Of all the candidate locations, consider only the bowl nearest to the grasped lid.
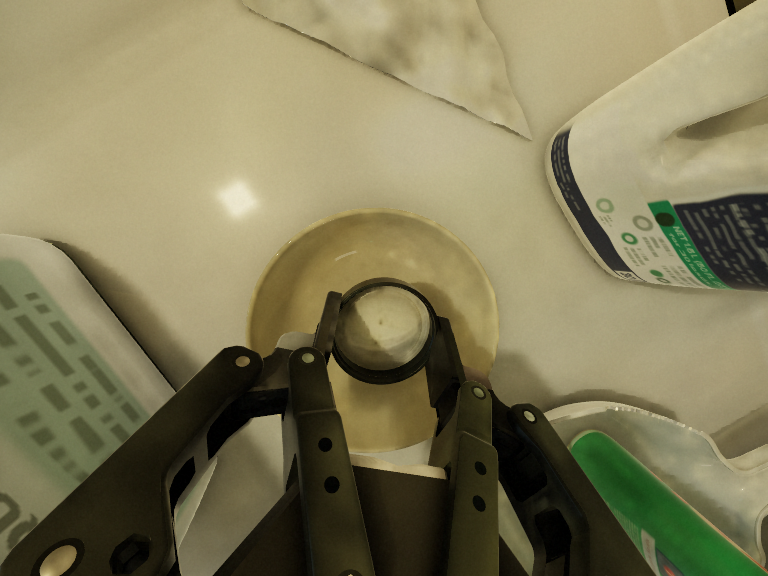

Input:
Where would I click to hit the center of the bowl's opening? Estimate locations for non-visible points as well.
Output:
[377, 338]
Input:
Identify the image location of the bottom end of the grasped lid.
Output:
[382, 325]
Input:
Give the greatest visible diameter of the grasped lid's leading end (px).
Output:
102 px
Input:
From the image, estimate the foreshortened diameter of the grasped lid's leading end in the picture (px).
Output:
93 px
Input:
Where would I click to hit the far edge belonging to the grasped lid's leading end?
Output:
[395, 369]
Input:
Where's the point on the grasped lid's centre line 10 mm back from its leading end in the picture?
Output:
[384, 333]
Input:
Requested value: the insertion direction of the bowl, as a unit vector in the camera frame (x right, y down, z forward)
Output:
[-0.10, -0.16, 0.98]
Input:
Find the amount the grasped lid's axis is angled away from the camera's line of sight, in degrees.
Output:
22 deg
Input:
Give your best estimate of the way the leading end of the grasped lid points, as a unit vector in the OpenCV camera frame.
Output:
[-0.09, -0.24, 0.97]
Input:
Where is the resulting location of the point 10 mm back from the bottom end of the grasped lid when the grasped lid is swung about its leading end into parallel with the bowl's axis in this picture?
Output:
[384, 331]
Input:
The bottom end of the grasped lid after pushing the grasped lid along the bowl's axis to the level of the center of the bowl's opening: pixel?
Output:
[378, 315]
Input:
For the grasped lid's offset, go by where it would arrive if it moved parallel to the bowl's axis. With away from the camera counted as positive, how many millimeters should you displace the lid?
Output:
12.8 mm
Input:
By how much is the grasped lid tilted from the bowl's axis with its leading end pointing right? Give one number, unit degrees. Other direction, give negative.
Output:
2
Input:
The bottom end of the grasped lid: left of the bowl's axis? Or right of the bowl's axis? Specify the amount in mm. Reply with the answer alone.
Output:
Right, 4.3 mm
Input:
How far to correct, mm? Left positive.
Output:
4.3 mm
